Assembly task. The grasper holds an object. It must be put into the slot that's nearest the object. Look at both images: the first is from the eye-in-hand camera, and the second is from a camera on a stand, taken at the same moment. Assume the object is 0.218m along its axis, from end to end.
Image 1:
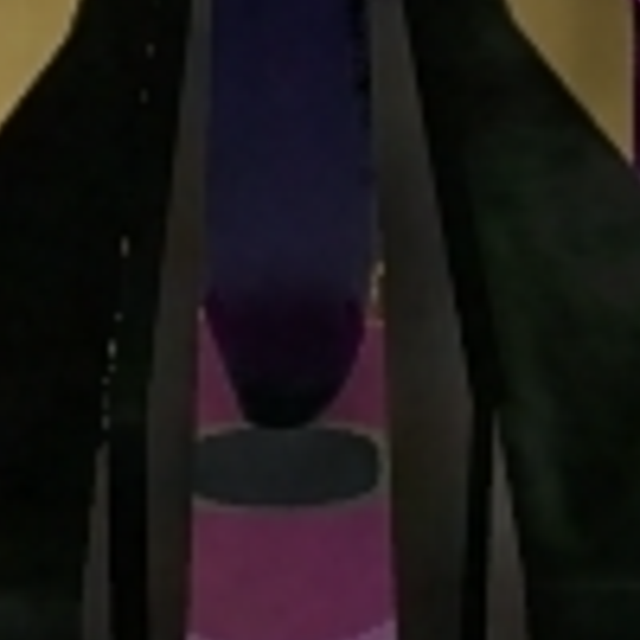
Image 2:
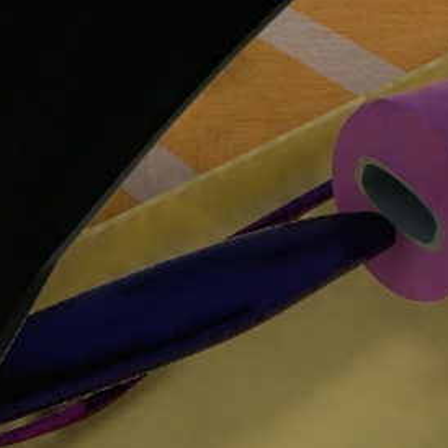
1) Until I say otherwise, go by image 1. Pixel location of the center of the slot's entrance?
[281, 466]

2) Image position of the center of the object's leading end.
[281, 419]

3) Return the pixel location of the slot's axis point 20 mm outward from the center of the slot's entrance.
[273, 378]

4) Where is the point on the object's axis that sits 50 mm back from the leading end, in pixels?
[278, 148]

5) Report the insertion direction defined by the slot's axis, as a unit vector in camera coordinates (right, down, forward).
[0.02, 0.58, 0.81]

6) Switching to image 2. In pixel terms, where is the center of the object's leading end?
[390, 224]

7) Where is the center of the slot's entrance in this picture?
[397, 203]

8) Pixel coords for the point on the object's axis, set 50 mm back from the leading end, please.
[137, 321]

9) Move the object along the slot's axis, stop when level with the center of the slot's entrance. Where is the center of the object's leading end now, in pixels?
[392, 224]

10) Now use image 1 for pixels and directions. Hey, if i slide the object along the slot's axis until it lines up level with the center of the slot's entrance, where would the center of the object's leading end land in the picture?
[281, 420]

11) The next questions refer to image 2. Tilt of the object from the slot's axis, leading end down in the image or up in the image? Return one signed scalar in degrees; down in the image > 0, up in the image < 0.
-0.2

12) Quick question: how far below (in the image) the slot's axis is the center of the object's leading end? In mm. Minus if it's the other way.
3

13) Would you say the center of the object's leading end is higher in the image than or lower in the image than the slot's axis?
Lower

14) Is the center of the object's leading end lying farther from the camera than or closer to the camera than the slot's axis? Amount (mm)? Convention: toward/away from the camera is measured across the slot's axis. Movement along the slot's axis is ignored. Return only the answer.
Farther, 4 mm

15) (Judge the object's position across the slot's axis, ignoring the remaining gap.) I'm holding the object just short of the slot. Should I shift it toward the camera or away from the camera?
I should shift it toward the camera.

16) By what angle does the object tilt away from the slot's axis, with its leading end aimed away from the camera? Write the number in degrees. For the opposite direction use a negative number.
-3.0

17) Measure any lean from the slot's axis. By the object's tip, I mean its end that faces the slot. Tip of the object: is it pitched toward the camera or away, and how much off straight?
Toward, 3.0°

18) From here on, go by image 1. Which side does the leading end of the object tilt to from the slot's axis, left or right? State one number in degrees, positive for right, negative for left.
-2.0
